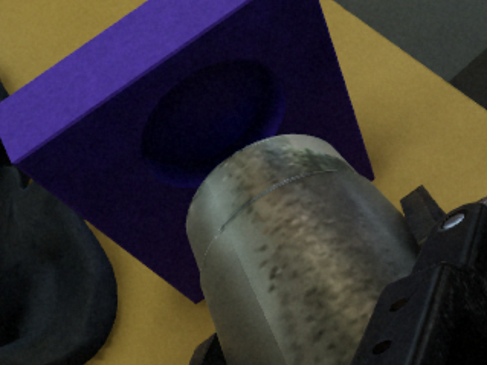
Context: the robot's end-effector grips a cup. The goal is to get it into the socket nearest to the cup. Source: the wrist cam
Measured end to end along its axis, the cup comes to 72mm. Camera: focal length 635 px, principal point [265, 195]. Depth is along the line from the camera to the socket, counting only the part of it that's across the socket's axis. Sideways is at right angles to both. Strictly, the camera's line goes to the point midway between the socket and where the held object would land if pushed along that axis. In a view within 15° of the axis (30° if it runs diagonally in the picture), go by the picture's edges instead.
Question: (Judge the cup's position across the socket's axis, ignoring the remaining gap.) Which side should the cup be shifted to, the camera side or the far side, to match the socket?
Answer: The far side, 5.9 mm.
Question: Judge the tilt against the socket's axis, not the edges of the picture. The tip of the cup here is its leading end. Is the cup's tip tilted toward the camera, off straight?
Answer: No.
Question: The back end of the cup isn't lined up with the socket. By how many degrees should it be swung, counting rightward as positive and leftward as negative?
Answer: +3°
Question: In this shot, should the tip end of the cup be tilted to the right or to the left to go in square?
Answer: It should be tilted to the left.
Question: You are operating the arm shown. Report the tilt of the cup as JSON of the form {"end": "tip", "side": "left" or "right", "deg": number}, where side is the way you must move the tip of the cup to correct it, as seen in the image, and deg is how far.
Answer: {"end": "tip", "side": "left", "deg": 3}
